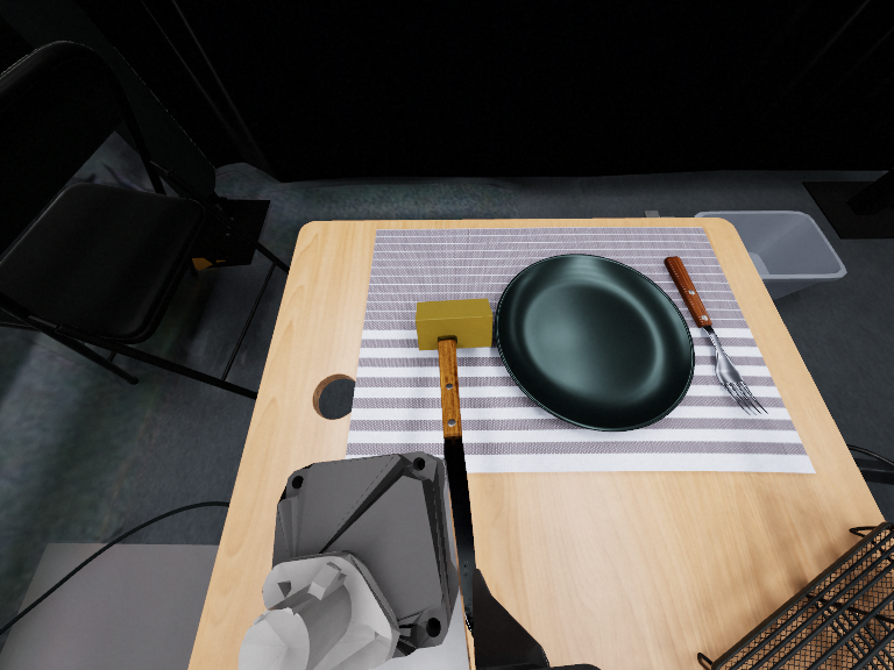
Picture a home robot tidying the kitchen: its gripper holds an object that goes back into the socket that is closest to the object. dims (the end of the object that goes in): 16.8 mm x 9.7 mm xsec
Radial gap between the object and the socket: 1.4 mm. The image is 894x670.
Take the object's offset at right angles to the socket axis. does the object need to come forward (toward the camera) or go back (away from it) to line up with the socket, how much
back, 6.4 mm
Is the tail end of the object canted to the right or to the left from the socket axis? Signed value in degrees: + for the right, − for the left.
1
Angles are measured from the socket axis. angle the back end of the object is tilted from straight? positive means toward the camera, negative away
-7°
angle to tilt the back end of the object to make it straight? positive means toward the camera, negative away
+7°
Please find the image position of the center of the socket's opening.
(447, 340)
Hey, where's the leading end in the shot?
(446, 342)
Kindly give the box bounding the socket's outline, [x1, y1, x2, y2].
[437, 335, 457, 346]
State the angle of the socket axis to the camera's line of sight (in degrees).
36°
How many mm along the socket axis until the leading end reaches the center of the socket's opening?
11.5 mm
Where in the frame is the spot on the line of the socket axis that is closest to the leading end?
(447, 347)
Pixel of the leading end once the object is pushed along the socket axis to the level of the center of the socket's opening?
(446, 335)
